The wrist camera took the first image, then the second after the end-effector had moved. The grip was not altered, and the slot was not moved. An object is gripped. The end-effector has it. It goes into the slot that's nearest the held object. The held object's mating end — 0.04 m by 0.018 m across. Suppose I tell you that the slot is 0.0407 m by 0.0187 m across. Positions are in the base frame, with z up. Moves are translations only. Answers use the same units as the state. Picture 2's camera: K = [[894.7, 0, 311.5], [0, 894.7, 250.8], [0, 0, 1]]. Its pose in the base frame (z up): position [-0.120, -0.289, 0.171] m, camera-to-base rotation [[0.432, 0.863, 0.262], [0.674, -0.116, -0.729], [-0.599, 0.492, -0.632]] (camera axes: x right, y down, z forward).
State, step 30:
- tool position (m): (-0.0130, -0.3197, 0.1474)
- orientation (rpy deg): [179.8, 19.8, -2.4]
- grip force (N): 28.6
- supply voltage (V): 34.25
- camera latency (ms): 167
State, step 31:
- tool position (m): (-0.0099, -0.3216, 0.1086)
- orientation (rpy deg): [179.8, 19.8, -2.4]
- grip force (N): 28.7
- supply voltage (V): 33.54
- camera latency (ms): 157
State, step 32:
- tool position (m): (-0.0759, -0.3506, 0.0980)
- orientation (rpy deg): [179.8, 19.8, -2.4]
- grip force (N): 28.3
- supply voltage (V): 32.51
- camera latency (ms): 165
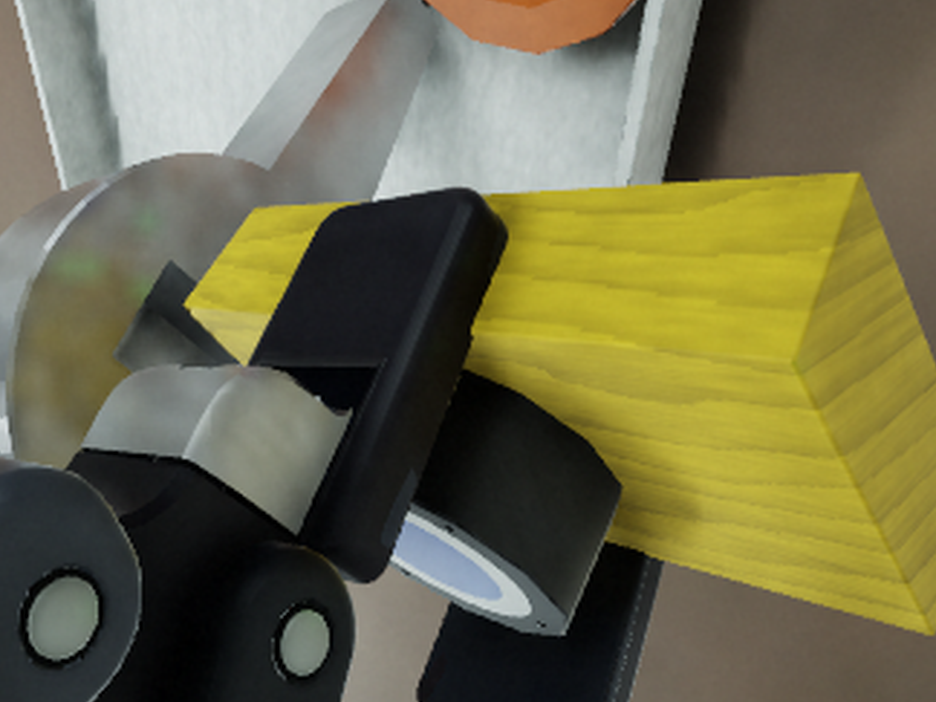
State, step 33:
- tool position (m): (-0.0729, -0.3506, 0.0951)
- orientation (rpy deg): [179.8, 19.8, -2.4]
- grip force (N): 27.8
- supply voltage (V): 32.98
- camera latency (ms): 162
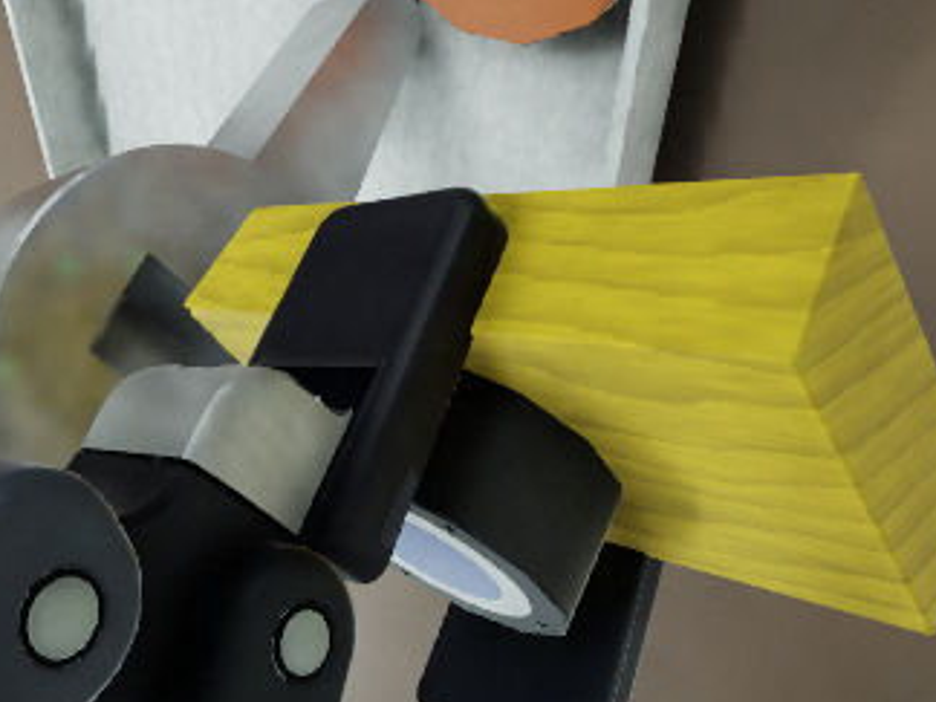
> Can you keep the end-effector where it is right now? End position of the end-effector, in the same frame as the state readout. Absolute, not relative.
(-0.0729, -0.3506, 0.0951)

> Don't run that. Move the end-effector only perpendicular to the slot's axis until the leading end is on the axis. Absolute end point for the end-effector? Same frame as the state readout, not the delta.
(-0.0701, -0.3506, 0.0972)

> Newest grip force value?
27.8 N
